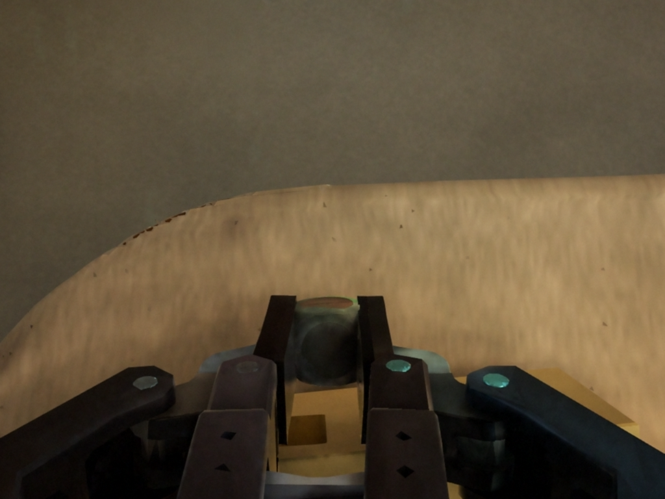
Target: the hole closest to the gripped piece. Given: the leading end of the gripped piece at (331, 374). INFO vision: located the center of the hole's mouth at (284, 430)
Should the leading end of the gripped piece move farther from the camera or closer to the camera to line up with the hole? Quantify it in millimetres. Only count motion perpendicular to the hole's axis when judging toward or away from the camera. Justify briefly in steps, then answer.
Leading end at (331, 374), hole at (284, 430)
Gap along the axis ≈ 14.3 mm
Pushed straight in, it lands at (336, 428)
Its miss has a component of 4.0 px closer to the camera
Scale that way ≈ 1.28 px/mm
Offset = 4.0 / 1.28 = 3.1 mm
=> 3.1 mm farther
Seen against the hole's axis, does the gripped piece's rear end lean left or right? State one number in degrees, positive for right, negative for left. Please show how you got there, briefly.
Leading end at (331, 374)
10 mm back along its center line: (327, 337)
If it were straight, that would be at (327, 336)
The difference has a component of 0.0 px left
At about 3.91 px/mm, that's 0.0 / 3.91 = 0.0 mm
Its rear end leans asin(0.0 / 10) = 0° that way
=> 0
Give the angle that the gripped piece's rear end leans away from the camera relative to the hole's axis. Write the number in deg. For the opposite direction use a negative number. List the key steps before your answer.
Leading end at (331, 374)
10 mm back along its center line: (327, 337)
If it were straight, that would be at (327, 336)
The difference has a component of 0.8 px closer to the camera
At about 0.82 px/mm, that's 0.8 / 0.82 = 1.0 mm
Its rear end leans asin(1.0 / 10) = 6° that way, so its leading end points farther from the camera
=> -6
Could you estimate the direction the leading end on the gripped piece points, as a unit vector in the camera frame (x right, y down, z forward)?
[0.09, 0.98, 0.18]
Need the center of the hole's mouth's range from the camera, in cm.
19.3 cm
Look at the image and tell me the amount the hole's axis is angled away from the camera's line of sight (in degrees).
71
